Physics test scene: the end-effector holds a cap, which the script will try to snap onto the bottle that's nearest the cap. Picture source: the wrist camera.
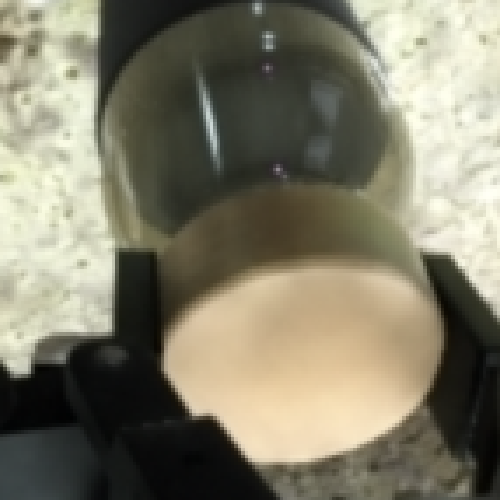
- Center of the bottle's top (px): [281, 272]
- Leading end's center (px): [285, 291]
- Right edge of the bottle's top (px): [389, 245]
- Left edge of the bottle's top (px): [172, 297]
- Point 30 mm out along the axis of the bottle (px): [307, 388]
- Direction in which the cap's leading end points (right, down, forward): [0.03, -0.49, 0.87]
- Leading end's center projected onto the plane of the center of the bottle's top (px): [281, 274]
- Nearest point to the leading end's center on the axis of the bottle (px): [285, 289]

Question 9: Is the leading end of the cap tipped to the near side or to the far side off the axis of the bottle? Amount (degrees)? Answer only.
Near side, 1°
